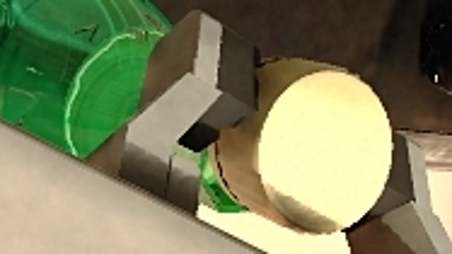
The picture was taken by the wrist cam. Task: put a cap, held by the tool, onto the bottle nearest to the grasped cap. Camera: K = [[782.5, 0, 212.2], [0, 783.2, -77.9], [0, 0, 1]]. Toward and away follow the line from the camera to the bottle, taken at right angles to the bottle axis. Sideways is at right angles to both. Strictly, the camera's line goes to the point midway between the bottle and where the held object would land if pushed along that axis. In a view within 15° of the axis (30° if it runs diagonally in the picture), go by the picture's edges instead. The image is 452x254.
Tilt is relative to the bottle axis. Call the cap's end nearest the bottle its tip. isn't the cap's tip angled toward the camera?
no
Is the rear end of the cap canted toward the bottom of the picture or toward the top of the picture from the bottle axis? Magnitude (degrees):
Up, 1°
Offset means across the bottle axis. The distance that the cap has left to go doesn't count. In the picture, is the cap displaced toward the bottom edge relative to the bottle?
No
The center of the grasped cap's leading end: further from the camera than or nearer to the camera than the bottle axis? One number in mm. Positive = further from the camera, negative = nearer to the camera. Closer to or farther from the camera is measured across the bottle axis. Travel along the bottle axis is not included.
0
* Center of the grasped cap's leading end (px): [276, 134]
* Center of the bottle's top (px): [247, 153]
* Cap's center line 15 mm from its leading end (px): [317, 147]
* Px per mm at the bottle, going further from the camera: 3.7
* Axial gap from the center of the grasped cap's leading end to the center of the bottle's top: 6 mm
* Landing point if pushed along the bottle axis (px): [257, 127]
